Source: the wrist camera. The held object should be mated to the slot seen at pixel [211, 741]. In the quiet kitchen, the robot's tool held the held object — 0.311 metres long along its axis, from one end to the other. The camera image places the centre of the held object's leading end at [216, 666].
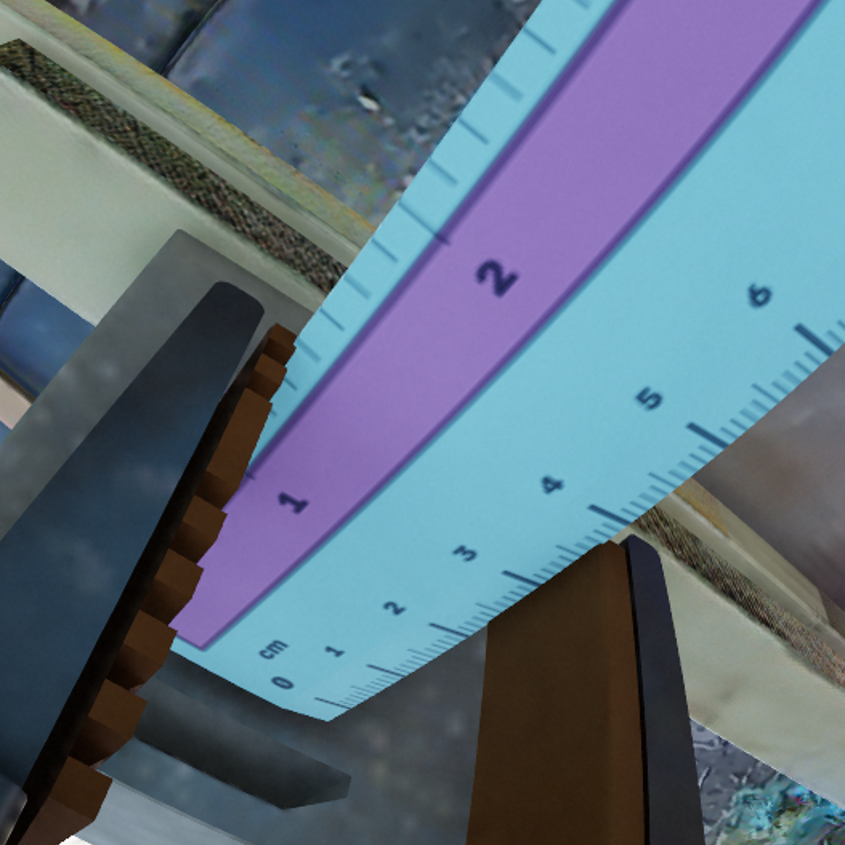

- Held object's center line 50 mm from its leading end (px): [530, 388]
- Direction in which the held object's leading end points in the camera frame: [-0.44, 0.65, 0.62]
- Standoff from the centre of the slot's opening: 3.4 mm
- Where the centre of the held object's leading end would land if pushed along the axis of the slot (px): [203, 678]
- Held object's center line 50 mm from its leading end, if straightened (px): [530, 354]

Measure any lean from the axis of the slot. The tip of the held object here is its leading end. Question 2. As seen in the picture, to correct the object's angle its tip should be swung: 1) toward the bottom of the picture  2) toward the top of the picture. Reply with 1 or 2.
1

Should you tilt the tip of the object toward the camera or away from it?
toward

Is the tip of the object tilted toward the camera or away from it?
away

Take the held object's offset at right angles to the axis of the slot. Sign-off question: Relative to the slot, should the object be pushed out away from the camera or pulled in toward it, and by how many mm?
In toward the camera, 4.8 mm

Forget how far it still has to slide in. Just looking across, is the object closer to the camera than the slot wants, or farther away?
farther away
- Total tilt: 5°
